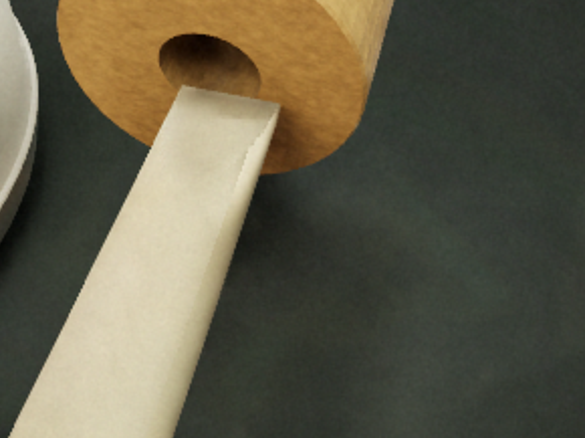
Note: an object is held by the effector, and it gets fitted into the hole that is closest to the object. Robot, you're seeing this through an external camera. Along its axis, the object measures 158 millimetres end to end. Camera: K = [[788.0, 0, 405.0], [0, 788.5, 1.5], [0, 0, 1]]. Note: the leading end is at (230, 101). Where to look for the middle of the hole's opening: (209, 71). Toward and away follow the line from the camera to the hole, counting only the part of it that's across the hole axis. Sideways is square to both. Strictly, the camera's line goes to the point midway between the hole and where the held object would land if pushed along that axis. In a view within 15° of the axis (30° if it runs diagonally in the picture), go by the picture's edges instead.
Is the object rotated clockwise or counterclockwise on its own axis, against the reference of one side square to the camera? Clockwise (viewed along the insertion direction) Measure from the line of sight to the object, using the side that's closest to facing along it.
Counterclockwise
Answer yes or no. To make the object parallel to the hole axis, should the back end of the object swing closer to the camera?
No
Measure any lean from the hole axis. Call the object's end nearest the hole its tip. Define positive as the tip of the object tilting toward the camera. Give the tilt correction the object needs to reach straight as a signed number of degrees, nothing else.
14
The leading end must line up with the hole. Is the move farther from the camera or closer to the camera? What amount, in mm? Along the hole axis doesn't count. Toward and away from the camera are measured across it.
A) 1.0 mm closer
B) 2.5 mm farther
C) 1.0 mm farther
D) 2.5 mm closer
D
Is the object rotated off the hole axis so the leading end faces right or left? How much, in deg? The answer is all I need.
1 degree left
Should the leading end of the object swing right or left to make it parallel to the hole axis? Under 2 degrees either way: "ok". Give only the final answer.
ok
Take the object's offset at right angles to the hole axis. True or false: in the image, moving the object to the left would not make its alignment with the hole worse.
True
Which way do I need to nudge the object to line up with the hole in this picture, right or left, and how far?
Left, 4.2 mm
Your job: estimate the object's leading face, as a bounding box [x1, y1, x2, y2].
[180, 81, 281, 121]
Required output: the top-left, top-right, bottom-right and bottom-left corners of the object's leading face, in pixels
(182, 81), (281, 100), (278, 121), (180, 102)
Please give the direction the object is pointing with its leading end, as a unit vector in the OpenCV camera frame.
[0.03, -0.43, 0.90]
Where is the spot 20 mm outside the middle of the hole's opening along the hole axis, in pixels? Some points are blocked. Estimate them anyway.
(148, 191)
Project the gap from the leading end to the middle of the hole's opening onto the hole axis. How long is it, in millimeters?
1.1 mm
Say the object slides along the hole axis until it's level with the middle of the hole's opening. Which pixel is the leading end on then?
(233, 95)
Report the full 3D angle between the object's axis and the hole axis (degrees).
14
